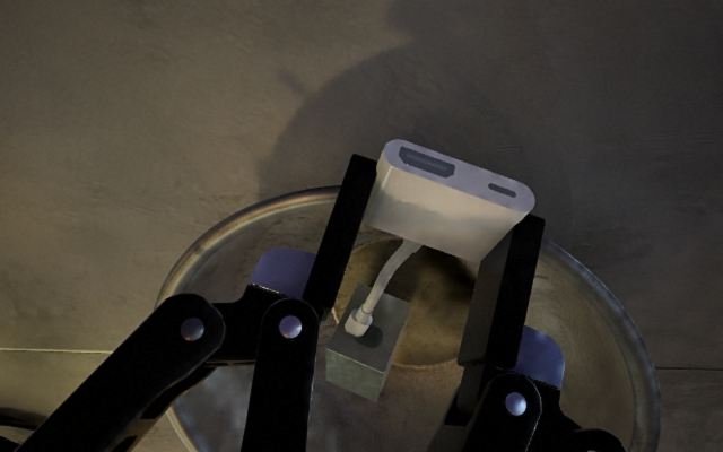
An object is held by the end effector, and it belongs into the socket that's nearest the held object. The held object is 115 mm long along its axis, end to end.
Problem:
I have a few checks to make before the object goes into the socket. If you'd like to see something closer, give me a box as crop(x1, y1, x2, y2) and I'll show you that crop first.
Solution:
crop(280, 260, 410, 390)
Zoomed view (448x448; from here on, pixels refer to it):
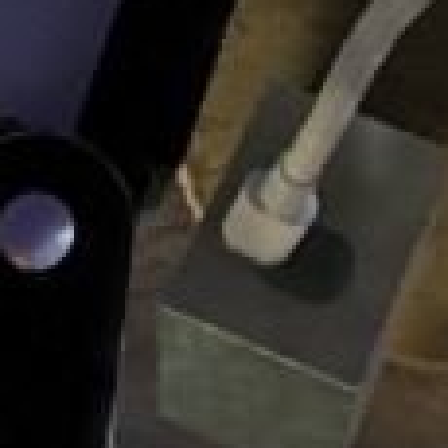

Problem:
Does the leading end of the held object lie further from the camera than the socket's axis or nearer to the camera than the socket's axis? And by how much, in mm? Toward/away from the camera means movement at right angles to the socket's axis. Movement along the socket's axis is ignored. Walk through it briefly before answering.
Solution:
Leading end at (245, 254), socket at (302, 258)
Gap along the axis ≈ 1.8 mm
Pushed straight in, it lands at (244, 260)
Its miss has a component of 8.7 px nearer to the camera
Scale that way ≈ 7.79 px/mm
Offset = 8.7 / 7.79 = 1.1 mm
Final answer: 1.1 mm nearer

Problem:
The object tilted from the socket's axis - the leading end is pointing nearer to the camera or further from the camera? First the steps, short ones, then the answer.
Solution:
Leading end at (245, 254)
50 mm back along its center line: (355, 92)
If it were straight, that would be at (263, 49)
The difference has a component of 26.6 px nearer to the camera
At about 9.09 px/mm, that's 26.6 / 9.09 = 2.9 mm
Its rear end leans asin(2.9 / 50) = 3° that way, so its leading end points further from the camera
Final answer: Further

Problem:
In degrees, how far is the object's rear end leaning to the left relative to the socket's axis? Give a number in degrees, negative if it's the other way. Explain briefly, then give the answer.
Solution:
Leading end at (245, 254)
50 mm back along its center line: (355, 92)
If it were straight, that would be at (263, 49)
The difference has a component of 96.5 px to the right
At about 10.34 px/mm, that's 96.5 / 10.34 = 9.3 mm
Its rear end leans asin(9.3 / 50) = 11° that way, so its leading end points to the left
Final answer: -11
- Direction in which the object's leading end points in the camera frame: [-0.23, 0.49, 0.84]
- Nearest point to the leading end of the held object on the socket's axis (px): (303, 253)
